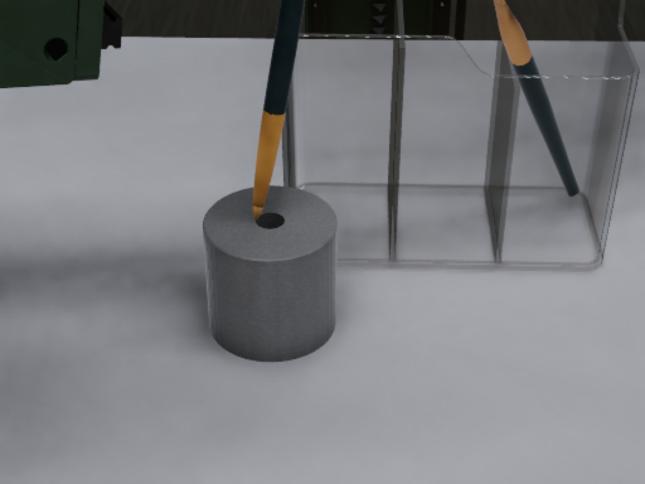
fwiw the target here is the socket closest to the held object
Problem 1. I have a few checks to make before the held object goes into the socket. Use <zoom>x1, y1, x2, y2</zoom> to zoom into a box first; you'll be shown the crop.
<zoom>190, 130, 320, 260</zoom>
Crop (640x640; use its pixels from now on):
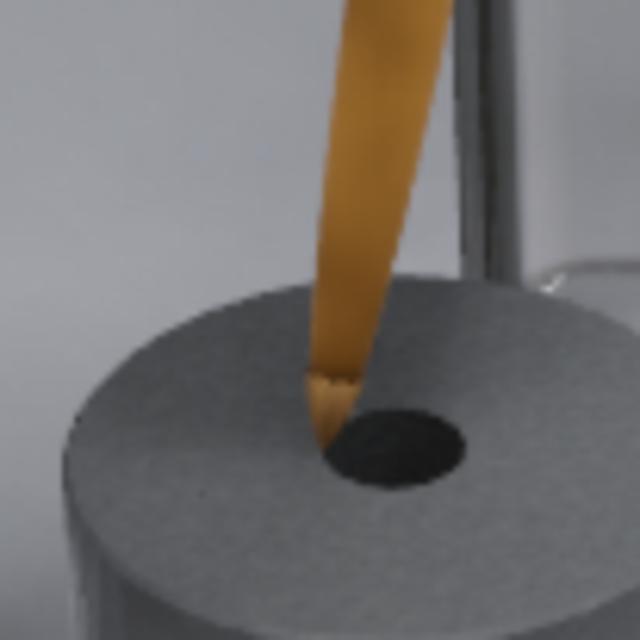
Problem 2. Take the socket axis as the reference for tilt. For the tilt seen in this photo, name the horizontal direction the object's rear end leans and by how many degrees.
Right, 10°
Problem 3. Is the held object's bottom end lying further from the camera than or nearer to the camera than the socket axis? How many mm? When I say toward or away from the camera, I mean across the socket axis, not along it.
nearer, 0.5 mm
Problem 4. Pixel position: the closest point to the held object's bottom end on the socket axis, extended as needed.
(394, 444)
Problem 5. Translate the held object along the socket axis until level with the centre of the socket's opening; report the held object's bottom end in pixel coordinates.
(322, 454)
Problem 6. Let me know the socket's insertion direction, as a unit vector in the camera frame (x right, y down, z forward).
[0.00, 0.82, 0.57]
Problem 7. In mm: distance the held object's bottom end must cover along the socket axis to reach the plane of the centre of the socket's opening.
0.3 mm
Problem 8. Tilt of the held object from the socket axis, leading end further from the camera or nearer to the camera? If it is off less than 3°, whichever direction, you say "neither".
nearer
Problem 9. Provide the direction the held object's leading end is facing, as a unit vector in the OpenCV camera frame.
[-0.18, 0.86, 0.48]
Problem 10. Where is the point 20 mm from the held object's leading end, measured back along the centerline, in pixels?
(365, 198)
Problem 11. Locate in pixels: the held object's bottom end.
(322, 450)
